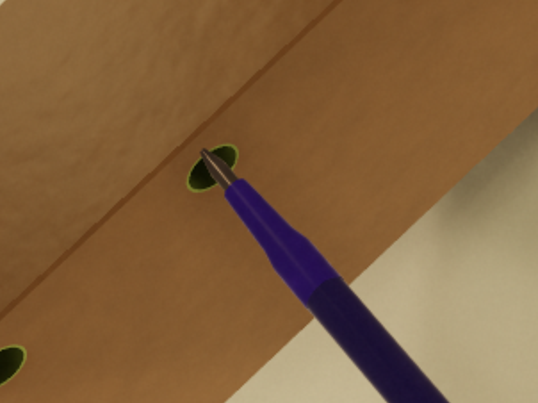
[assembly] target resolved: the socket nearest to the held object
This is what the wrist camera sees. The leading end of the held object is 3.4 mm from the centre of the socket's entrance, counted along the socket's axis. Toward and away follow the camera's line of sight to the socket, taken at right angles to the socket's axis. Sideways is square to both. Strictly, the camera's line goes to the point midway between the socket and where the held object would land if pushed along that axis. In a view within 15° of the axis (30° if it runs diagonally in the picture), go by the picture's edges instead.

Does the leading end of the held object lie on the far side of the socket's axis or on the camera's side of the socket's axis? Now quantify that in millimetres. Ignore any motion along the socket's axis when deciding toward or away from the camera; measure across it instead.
9 mm to the camera's side
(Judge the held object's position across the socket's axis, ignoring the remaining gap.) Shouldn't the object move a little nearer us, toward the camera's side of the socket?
No
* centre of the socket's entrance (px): (212, 168)
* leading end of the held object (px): (202, 151)
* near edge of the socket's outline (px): (203, 156)
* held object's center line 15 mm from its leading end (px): (295, 259)
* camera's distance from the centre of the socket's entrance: 19.2 cm
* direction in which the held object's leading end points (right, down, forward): [-0.55, -0.55, 0.63]
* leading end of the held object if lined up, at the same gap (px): (231, 190)
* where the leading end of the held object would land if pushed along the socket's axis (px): (183, 128)
